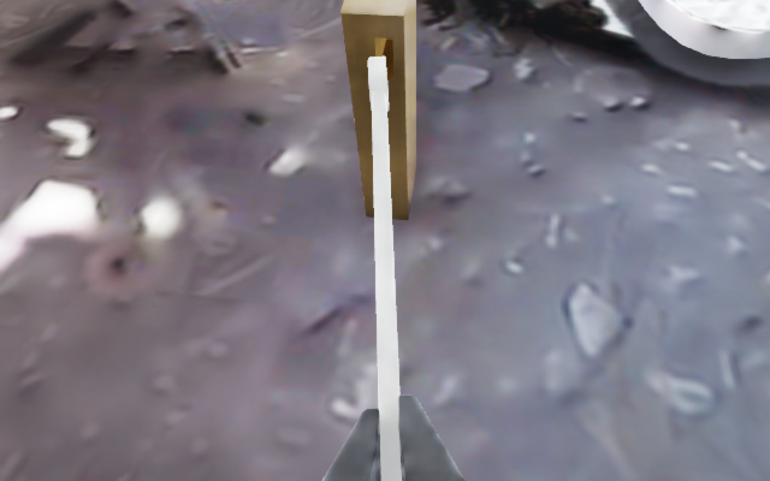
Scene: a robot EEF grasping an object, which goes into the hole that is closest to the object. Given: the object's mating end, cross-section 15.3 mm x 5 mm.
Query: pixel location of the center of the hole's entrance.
[384, 59]
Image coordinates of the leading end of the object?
[378, 67]
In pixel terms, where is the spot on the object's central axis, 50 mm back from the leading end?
[382, 199]
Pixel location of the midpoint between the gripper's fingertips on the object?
[391, 426]
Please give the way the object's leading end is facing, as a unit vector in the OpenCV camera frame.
[-0.03, -0.83, 0.56]
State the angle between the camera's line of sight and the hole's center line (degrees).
39°
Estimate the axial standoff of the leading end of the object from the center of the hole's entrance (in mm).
11.7 mm
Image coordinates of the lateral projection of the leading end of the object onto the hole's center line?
[379, 84]
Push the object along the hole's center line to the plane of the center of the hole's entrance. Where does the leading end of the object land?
[383, 42]
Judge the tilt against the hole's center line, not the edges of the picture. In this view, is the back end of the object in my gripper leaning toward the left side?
No
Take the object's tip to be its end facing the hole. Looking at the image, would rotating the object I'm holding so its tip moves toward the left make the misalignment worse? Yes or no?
Yes
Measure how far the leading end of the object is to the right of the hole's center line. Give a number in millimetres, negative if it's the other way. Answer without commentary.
-1.4
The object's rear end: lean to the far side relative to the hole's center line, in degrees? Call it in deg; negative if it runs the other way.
-2
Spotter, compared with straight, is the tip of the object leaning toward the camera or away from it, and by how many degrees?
Away from the camera, 2°
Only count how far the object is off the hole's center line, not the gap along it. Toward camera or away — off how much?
6.1 mm toward the camera.
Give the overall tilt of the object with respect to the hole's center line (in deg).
10°
